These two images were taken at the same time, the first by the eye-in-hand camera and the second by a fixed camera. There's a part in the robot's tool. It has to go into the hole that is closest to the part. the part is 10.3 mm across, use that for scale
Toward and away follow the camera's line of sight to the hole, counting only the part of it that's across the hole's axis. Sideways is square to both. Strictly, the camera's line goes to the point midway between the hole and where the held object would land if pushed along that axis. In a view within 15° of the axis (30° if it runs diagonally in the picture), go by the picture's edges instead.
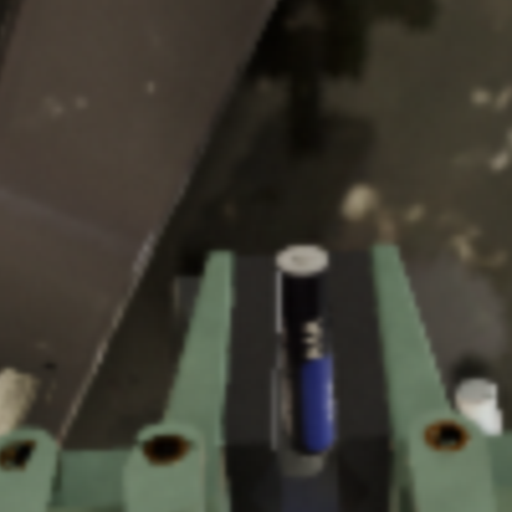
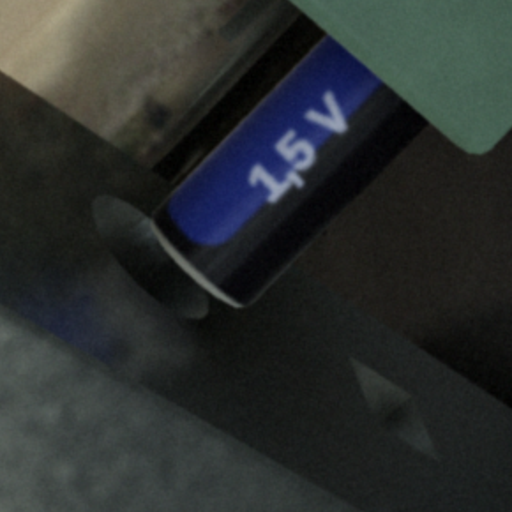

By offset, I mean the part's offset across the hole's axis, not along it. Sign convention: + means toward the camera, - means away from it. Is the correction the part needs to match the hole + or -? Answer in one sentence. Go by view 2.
The correction is -.

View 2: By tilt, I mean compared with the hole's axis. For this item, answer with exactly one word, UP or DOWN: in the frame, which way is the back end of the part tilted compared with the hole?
UP

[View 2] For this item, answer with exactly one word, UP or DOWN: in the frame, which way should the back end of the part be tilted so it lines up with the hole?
DOWN

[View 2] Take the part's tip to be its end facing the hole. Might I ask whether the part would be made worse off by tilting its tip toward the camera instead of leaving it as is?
Yes

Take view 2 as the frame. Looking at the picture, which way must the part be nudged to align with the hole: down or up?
Up
